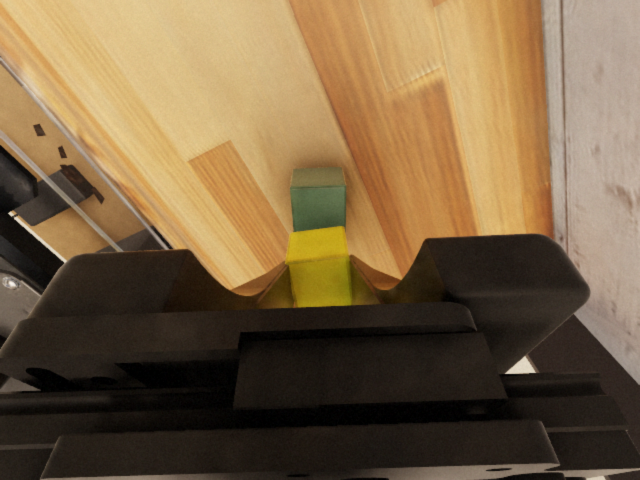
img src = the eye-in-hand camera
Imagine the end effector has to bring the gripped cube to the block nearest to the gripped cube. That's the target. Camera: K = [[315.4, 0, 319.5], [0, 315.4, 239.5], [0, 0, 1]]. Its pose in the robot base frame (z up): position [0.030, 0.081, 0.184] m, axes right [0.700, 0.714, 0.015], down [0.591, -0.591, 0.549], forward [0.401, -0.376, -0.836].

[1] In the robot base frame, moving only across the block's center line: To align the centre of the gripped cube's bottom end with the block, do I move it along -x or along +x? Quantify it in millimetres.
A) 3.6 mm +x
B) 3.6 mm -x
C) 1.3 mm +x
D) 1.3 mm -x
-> D
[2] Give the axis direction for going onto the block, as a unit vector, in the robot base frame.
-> [0.00, 0.00, -1.00]
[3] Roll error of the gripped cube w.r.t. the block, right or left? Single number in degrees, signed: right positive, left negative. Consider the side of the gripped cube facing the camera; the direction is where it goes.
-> -6
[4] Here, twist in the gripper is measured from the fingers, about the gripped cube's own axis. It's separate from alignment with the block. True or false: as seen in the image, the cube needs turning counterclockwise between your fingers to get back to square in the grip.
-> False
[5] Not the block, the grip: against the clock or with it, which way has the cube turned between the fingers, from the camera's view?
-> against
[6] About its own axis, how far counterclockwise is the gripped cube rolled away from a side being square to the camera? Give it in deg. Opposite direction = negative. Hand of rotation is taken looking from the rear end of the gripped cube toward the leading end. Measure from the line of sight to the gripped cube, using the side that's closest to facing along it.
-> 7
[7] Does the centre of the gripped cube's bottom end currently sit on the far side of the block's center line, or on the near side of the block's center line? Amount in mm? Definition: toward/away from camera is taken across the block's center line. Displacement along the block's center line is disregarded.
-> far side, 1.6 mm
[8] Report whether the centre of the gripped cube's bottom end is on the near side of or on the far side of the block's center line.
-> far side
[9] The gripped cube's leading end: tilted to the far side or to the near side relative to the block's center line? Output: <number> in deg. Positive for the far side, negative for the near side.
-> 4
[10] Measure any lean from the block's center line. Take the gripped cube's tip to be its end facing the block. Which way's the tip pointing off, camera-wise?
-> Away from the camera.
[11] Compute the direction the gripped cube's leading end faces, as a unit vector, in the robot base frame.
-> [0.06, -0.04, -1.00]
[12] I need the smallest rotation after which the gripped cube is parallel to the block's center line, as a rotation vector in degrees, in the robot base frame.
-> [2, 3, 0]
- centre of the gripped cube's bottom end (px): (320, 252)
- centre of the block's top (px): (319, 235)
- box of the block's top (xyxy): [289, 185, 347, 277]
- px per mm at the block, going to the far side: 1.5
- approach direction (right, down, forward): [-0.02, -0.55, 0.84]
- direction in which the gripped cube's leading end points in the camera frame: [-0.01, -0.49, 0.87]
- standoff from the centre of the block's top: 14.8 mm
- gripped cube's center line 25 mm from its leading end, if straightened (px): (321, 283)
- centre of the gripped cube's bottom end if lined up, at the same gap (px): (320, 250)
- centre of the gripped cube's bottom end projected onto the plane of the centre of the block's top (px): (320, 237)
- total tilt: 4 degrees
